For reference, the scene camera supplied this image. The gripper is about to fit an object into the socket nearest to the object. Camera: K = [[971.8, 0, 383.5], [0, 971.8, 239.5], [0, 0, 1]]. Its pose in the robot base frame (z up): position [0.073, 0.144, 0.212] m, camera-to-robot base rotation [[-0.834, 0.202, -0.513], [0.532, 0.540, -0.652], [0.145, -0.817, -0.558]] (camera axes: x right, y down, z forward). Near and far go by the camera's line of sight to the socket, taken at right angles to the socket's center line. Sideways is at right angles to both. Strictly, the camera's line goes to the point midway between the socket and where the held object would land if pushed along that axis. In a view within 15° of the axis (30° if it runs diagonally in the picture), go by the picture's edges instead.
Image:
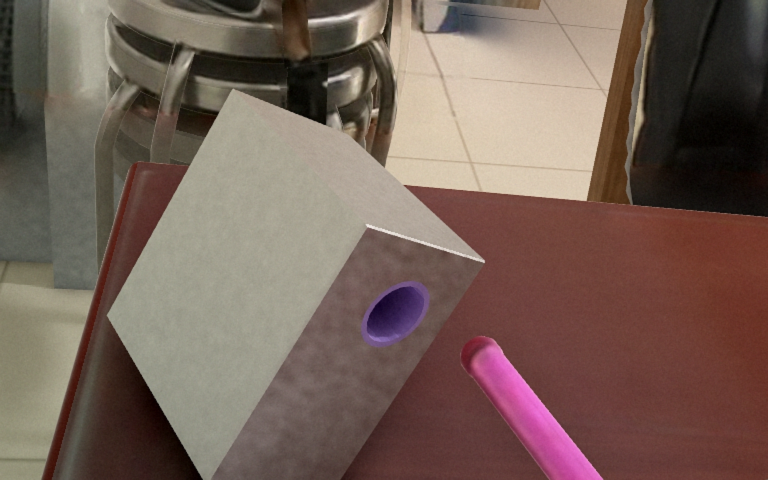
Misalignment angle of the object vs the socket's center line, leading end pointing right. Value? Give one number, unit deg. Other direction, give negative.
5.5

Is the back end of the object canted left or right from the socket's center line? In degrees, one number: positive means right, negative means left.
-5.5

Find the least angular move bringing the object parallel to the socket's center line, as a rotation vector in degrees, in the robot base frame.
[5, 0, 3]

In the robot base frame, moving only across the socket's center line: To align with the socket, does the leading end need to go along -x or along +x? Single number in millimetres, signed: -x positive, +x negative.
-7

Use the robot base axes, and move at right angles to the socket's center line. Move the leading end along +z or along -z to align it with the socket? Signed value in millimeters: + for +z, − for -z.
-2

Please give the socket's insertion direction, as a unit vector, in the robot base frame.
[0.00, -1.00, 0.00]

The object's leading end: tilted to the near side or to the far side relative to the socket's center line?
Near side

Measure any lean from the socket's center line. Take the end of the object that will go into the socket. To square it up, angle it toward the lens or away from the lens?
Away from the lens
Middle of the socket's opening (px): (395, 314)
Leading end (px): (473, 347)
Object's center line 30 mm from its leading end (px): (567, 468)
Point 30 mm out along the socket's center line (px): (487, 414)
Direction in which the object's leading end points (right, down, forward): [-0.47, -0.62, 0.63]
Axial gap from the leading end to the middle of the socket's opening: 16 mm
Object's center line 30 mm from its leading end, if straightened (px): (578, 456)
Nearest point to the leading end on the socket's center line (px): (442, 365)
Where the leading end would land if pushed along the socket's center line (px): (425, 297)
